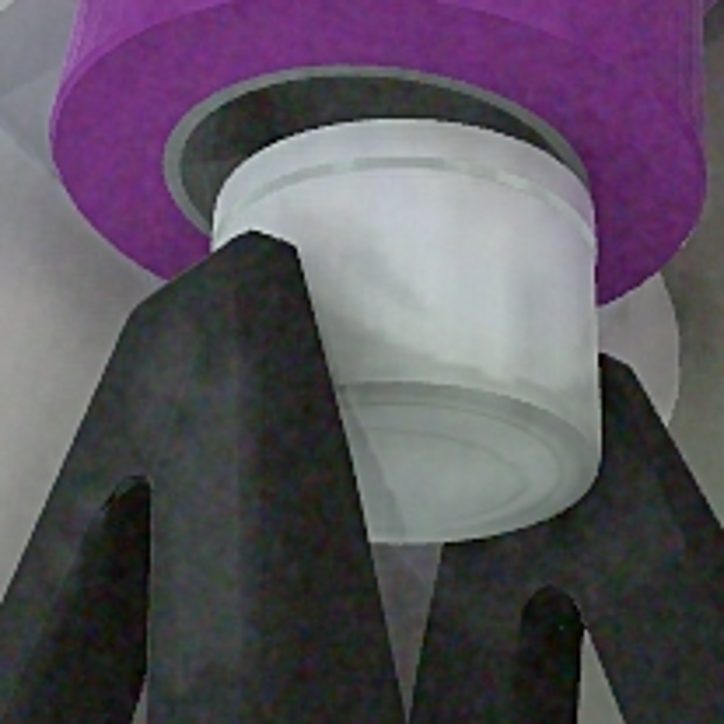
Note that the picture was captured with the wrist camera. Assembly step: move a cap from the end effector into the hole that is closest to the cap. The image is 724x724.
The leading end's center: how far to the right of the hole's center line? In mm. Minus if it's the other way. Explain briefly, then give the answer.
Leading end at [405, 223], hole at [376, 189]
Gap along the axis ≈ 1.4 mm
Pushed straight in, it lands at [406, 206]
Its miss has a component of 32.1 px to the right
Scale that way ≈ 14.43 px/mm
Offset = 32.1 / 14.43 = 2.2 mm
Final answer: 2.2
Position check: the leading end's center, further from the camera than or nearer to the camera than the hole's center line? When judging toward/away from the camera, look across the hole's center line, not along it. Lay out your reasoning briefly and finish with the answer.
Leading end at [405, 223], hole at [376, 189]
Gap along the axis ≈ 1.4 mm
Pushed straight in, it lands at [406, 206]
Its miss has a component of 14.3 px further from the camera
Scale that way ≈ 7.52 px/mm
Offset = 14.3 / 7.52 = 1.9 mm
Final answer: further
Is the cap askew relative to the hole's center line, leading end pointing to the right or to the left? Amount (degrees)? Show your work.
Leading end at [405, 223]
10 mm back along its center line: [402, 356]
If it were straight, that would be at [392, 356]
The difference has a component of 9.2 px to the right
At about 15.21 px/mm, that's 9.2 / 15.21 = 0.6 mm
Its rear end leans asin(0.6 / 10) = 3° that way, so its leading end points to the left
Final answer: left, 3 degrees
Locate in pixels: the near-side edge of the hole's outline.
[386, 77]
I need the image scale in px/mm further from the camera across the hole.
7.6
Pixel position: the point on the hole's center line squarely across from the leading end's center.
[374, 206]
